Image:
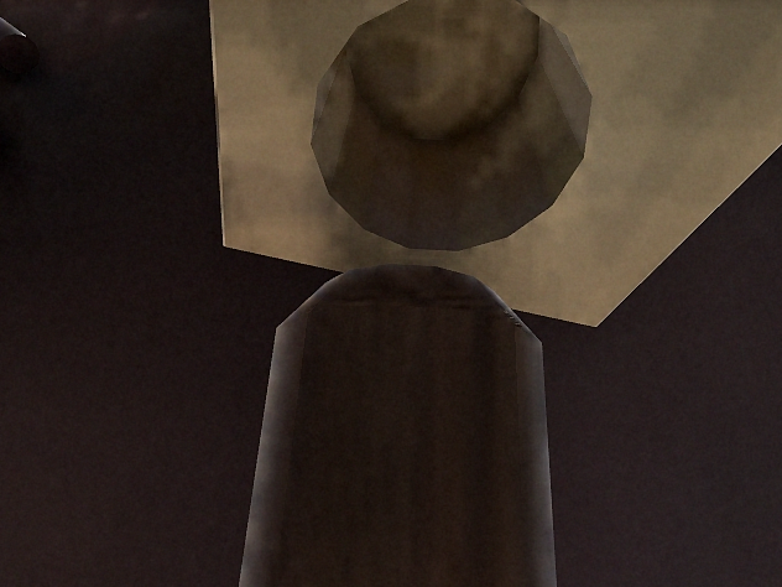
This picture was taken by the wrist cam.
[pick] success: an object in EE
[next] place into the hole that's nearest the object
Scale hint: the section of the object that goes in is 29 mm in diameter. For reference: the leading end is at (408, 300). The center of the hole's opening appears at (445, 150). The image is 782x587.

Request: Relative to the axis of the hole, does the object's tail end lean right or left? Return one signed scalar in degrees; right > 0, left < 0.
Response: -1.3

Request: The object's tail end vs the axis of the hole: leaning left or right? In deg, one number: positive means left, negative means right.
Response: 1.3

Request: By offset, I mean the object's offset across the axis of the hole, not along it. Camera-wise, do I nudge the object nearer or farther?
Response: nearer

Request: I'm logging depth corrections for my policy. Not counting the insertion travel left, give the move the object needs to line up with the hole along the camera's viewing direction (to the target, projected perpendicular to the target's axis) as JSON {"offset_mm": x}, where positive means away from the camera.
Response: {"offset_mm": -10.8}

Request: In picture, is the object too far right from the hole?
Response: No

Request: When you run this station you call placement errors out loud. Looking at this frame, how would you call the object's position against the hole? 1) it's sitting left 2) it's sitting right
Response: 1

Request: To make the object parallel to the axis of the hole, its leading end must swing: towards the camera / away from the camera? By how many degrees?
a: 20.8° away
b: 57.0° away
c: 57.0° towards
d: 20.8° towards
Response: a

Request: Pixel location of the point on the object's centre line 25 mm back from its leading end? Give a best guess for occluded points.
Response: (397, 543)

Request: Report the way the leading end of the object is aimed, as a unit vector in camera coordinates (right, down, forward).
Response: [0.06, -0.93, 0.36]

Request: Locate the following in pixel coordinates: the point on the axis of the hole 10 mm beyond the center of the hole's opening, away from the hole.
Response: (448, 200)

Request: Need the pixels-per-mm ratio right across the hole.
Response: 8.4

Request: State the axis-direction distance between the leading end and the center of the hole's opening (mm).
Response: 14.4 mm

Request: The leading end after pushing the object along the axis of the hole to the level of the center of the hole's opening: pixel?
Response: (411, 222)
